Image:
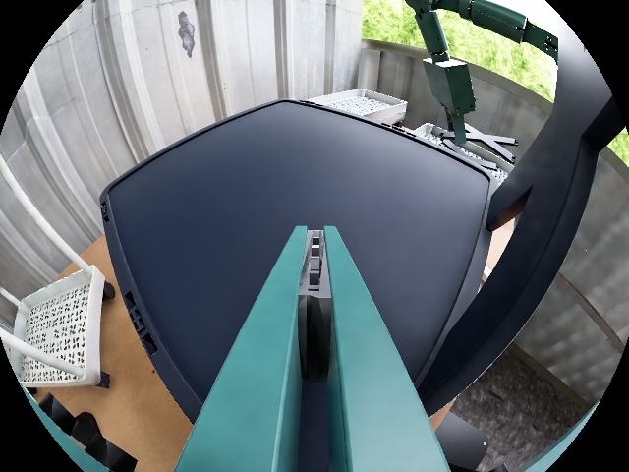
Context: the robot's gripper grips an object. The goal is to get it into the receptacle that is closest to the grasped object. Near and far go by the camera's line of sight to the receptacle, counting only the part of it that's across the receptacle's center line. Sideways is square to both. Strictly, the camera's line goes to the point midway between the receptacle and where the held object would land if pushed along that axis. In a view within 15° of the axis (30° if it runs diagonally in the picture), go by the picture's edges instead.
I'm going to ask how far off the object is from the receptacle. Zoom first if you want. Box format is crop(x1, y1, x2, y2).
crop(370, 70, 560, 260)
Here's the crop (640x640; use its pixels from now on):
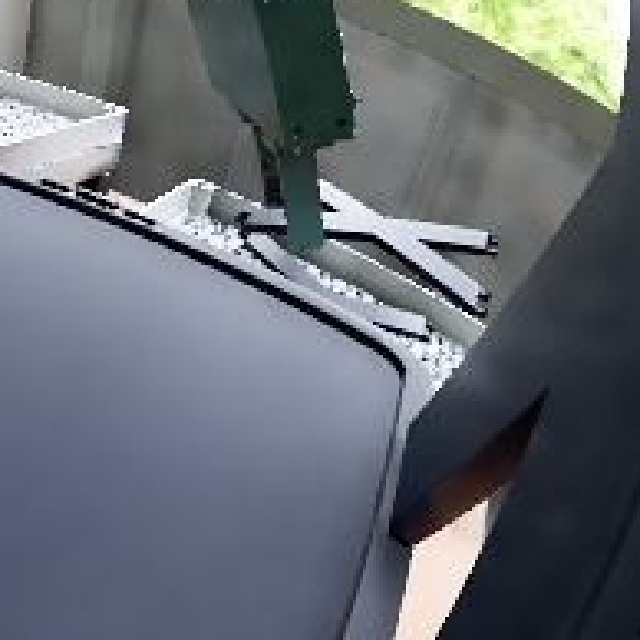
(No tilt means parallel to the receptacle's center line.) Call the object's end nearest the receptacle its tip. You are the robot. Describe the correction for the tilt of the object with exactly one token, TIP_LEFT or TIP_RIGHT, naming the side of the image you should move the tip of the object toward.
TIP_LEFT
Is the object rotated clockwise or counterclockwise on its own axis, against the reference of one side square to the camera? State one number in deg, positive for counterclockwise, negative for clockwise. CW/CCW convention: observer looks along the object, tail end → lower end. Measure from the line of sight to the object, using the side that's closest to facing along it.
-7
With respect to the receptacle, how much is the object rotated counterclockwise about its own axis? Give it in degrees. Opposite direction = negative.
-3
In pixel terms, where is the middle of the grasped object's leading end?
(376, 234)
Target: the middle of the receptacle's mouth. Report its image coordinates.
(336, 282)
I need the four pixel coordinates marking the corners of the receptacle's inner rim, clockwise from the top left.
(119, 227), (196, 179), (503, 340), (506, 439)
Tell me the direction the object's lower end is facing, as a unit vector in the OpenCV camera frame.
[0.19, 0.68, 0.71]
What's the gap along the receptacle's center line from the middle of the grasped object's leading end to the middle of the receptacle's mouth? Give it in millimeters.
Can't tell exactly from this far: roughly 24 to 83 mm. A closer look would help.
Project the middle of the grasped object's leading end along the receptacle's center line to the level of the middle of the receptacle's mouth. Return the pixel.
(355, 288)
